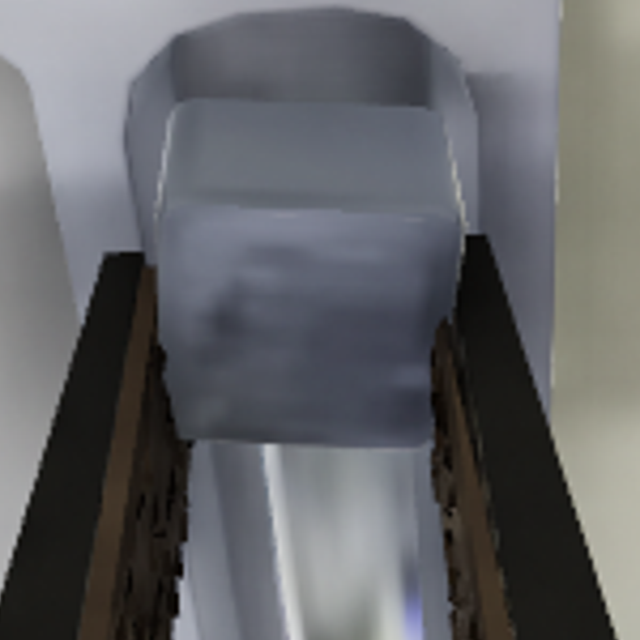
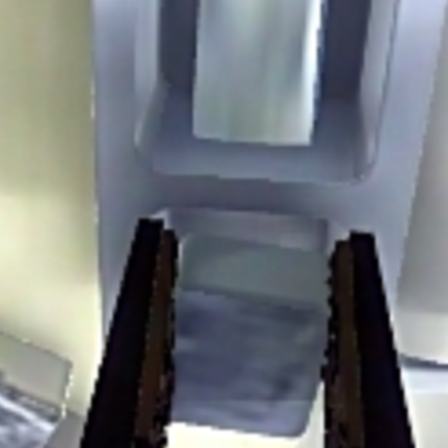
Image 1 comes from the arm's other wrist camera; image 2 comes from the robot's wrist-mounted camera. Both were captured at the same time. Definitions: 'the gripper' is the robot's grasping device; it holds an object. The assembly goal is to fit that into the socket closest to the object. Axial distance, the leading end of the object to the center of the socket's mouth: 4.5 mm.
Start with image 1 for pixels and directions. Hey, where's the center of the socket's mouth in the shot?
(304, 189)
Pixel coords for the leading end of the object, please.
(300, 216)
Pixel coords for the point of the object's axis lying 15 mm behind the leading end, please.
(302, 321)
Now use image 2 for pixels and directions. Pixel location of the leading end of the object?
(246, 306)
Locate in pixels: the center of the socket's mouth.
(244, 289)
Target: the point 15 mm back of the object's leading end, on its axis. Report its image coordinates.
(243, 362)
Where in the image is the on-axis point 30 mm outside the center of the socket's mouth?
(237, 413)
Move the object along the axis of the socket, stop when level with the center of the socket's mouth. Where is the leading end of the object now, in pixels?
(246, 289)
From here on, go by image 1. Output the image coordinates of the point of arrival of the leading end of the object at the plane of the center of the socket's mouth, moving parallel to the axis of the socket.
(300, 191)
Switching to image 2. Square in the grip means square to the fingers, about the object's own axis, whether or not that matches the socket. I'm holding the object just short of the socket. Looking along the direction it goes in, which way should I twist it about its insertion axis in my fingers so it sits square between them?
Counterclockwise
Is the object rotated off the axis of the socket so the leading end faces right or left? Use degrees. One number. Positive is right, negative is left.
0
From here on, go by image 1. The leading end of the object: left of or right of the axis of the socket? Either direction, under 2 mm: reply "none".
none
